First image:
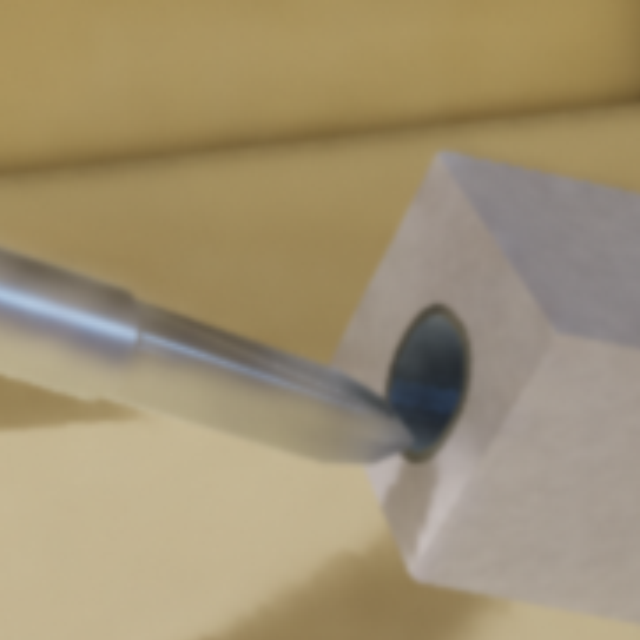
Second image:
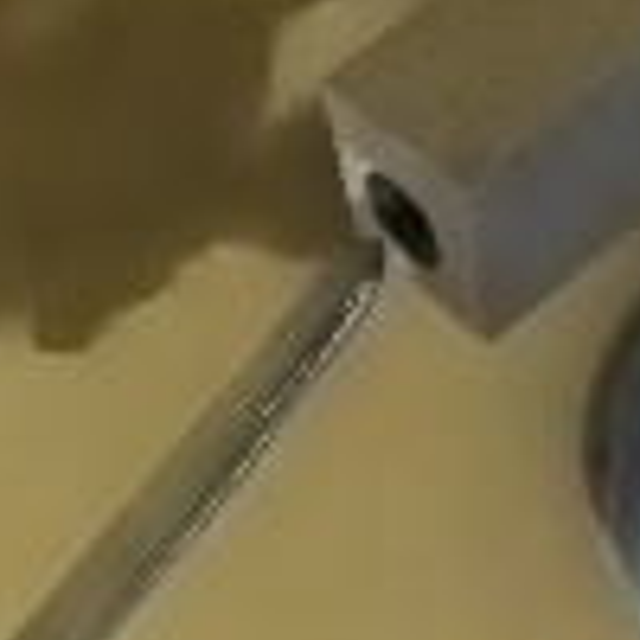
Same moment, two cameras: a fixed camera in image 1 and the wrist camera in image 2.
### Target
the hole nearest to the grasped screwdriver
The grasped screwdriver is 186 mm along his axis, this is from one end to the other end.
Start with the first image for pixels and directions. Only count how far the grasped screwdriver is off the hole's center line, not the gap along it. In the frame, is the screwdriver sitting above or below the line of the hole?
Below

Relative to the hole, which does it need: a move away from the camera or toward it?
away

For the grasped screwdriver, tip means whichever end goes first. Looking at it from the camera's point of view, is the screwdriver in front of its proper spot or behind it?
front

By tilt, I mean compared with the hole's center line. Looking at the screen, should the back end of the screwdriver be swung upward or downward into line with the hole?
downward

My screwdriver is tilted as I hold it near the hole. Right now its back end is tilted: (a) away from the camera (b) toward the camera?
b
